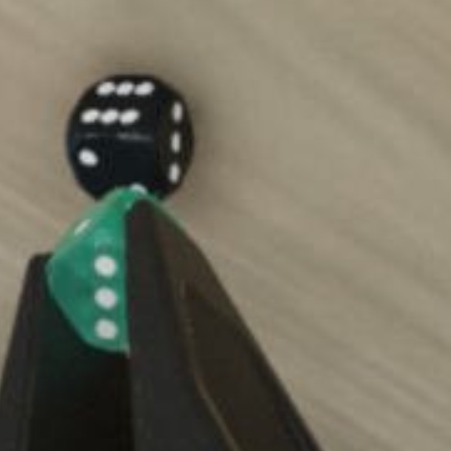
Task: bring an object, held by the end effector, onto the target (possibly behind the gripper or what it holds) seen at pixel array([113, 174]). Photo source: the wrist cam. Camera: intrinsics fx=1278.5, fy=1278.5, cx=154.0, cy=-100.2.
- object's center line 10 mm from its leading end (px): [114, 280]
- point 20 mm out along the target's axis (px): [56, 285]
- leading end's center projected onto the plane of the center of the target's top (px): [161, 180]

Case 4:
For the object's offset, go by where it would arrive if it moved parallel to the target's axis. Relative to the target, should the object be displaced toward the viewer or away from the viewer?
Away from the viewer

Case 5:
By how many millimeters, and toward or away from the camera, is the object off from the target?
4 mm toward the camera.

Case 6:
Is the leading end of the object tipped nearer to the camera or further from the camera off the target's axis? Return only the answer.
further
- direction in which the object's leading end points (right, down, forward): [0.22, -0.24, 0.95]
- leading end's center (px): [133, 240]
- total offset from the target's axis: 7 mm
